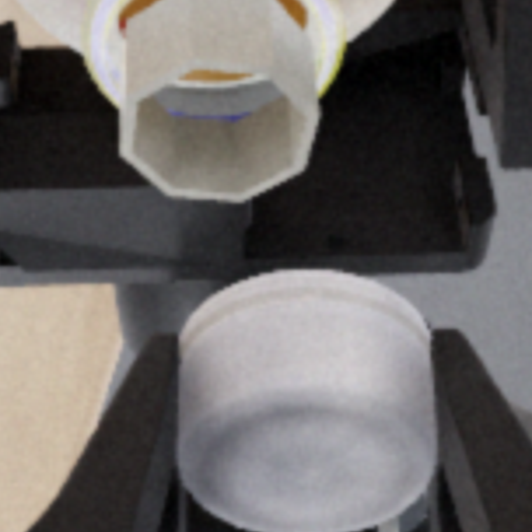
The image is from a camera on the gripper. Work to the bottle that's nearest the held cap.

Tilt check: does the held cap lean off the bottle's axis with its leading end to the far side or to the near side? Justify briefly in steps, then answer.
If it were straight, the held cap would be seen about 56° from end-on
It's seen about 49° from end-on
Its back end leans 56 - 49 = 7° to the near side, so its leading end points to the far side
Final answer: Far side
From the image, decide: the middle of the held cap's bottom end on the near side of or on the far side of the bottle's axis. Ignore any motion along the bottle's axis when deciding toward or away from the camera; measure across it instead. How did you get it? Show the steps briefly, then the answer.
Leading end at (305, 360), bottle at (218, 135)
Gap along the axis ≈ 23.3 mm
Pushed straight on, it lands at (292, 207)
Its miss has a component of 76.6 px to the far side
Scale that way ≈ 5.69 px/mm
Offset = 76.6 / 5.69 = 13.5 mm
Final answer: Far side
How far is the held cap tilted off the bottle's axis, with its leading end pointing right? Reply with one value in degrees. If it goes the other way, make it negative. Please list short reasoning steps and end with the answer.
Leading end at (305, 360)
10 mm back along its center line: (306, 428)
If it were straight, that would be at (311, 433)
The difference has a component of 4.7 px left
At about 8.94 px/mm, that's 4.7 / 8.94 = 0.5 mm
Its back end leans asin(0.5 / 10) = 3° that way, so its leading end points right
Final answer: 3
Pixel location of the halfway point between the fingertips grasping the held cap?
(305, 364)
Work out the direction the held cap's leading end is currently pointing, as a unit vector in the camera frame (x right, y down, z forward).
[-0.01, -0.79, 0.61]
